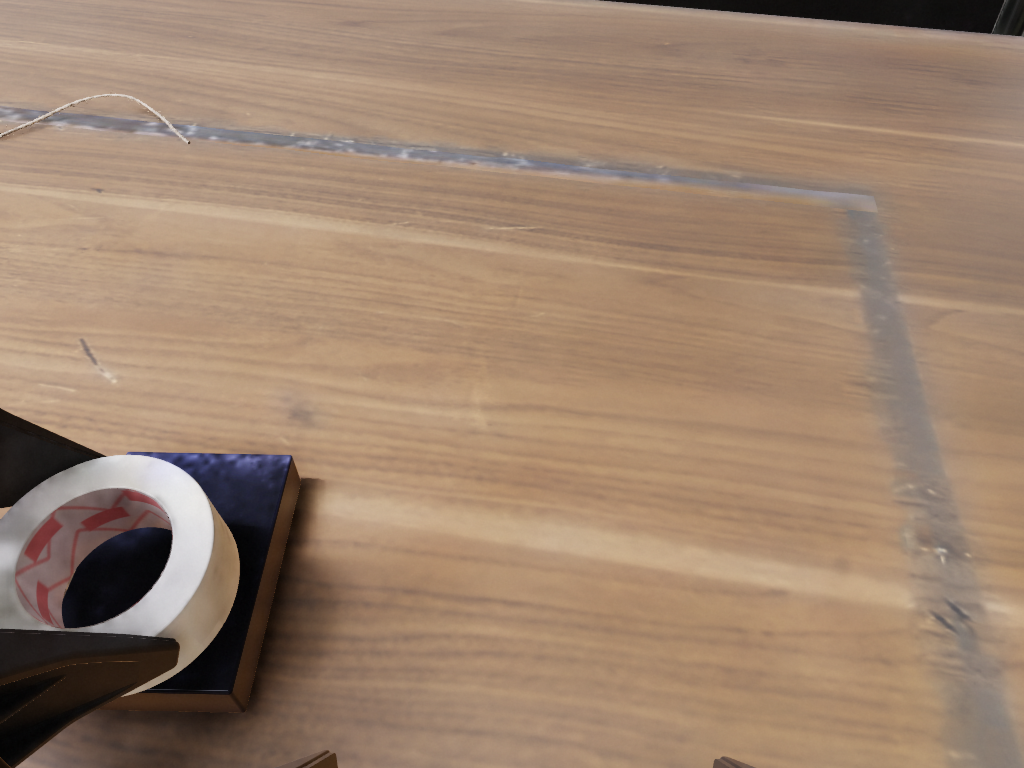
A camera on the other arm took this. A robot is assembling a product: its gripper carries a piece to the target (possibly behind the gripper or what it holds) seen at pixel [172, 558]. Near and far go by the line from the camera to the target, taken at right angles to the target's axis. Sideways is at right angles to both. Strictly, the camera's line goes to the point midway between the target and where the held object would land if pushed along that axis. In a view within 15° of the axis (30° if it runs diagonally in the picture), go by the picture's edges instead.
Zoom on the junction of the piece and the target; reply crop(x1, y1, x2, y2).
crop(0, 208, 560, 768)
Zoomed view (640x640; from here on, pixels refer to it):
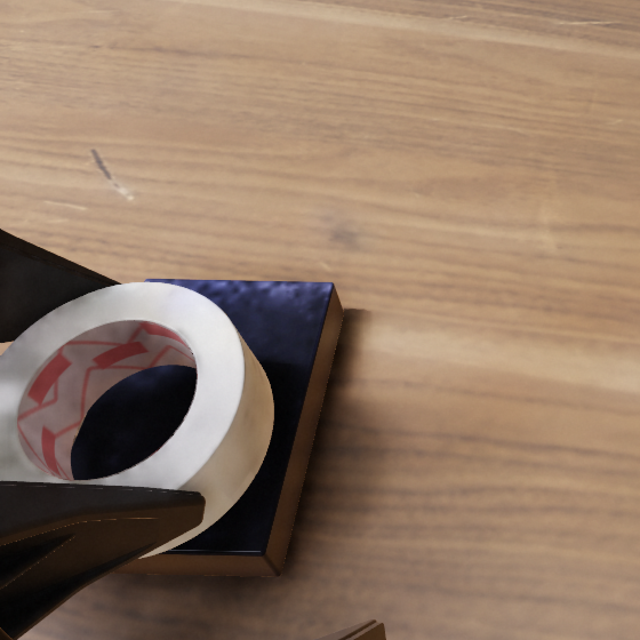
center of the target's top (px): (197, 400)
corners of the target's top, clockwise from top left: (144, 276), (335, 280), (264, 556), (23, 551)
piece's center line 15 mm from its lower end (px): (130, 414)
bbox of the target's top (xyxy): [23, 276, 335, 556]
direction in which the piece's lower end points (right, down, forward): [-0.02, 0.58, 0.81]
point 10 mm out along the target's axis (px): (186, 384)
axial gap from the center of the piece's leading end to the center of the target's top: 16 mm
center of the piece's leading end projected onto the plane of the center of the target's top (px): (173, 460)
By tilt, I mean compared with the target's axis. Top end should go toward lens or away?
away
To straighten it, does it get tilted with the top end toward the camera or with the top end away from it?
Top away
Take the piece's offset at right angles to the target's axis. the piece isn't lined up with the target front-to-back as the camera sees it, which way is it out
forward, toward the camera
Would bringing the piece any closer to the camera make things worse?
Yes
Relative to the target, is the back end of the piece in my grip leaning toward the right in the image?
No
